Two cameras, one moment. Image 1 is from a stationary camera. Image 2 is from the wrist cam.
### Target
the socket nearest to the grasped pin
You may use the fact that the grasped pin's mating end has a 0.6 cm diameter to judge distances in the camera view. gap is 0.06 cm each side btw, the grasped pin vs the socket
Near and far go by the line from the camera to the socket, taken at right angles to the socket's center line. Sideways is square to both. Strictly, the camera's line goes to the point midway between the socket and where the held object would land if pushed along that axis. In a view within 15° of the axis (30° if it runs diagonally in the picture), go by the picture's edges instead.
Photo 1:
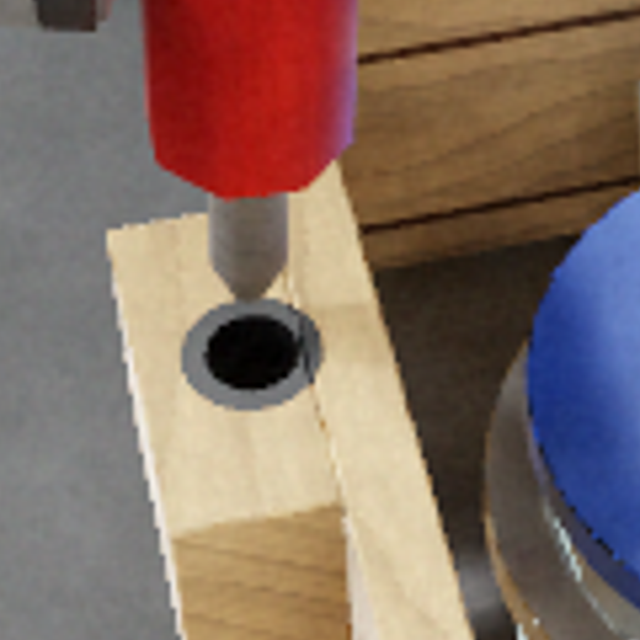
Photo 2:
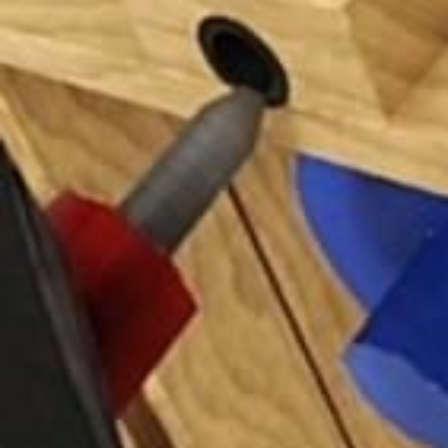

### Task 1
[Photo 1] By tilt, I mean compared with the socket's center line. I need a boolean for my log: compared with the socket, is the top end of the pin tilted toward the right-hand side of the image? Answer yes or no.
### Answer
yes
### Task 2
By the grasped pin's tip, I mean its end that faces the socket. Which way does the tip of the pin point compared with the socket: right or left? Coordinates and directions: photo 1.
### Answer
Left
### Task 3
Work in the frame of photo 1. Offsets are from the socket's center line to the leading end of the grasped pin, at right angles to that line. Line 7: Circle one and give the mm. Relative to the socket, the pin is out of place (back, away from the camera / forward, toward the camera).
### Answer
Back, away from the camera, 3.7 mm
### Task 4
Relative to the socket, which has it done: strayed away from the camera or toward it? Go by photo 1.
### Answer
away
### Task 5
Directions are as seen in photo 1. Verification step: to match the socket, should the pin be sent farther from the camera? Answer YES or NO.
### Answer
NO
